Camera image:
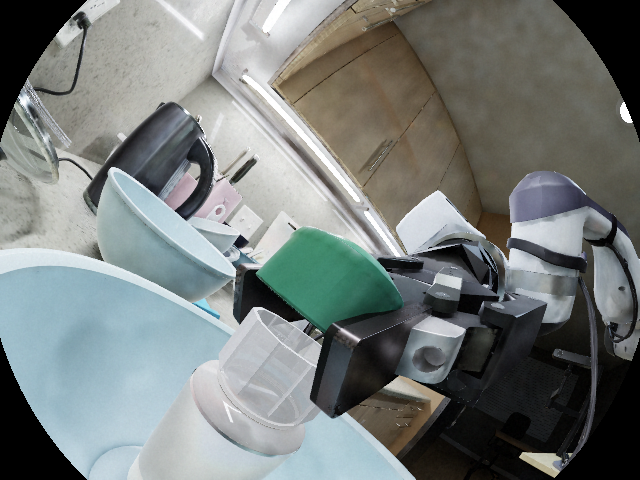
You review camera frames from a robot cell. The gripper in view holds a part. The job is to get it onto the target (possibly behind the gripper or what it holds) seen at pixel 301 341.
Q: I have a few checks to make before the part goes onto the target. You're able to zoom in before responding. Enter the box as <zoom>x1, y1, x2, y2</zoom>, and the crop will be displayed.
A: <zoom>200, 210, 410, 420</zoom>
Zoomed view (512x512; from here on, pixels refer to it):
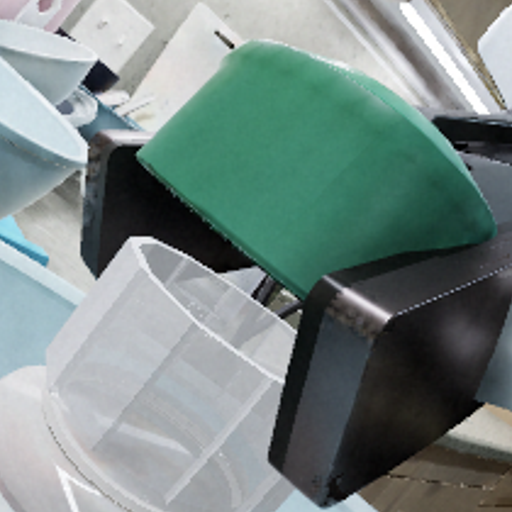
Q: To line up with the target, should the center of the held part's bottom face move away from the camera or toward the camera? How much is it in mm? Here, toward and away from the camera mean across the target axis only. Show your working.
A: Leading end at [258, 270], target at [248, 321]
Gap along the axis ≈ 5.9 mm
Pushed straight on, it lands at [229, 308]
Its miss has a component of 1.2 px toward the camera
Scale that way ≈ 1.55 px/mm
Offset = 1.2 / 1.55 = 0.8 mm
Final answer: away, 0.8 mm
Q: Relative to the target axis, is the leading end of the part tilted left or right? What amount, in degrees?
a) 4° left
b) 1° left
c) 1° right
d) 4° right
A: a
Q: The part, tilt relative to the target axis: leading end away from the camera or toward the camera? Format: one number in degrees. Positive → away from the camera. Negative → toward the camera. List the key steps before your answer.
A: Leading end at [258, 270]
20 mm back along its center line: [363, 148]
If it were straight, that would be at [356, 137]
The difference has a component of 3.4 px away from the camera
At about 1.47 px/mm, that's 3.4 / 1.47 = 2.3 mm
Its rear end leans asin(2.3 / 20) = 7° that way, so its leading end points toward the camera
Final answer: -7
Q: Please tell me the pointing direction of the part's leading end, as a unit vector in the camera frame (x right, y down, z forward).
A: [-0.65, 0.70, -0.31]
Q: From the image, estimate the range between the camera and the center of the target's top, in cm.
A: 7.0 cm
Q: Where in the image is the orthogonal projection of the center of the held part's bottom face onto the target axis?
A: [277, 283]
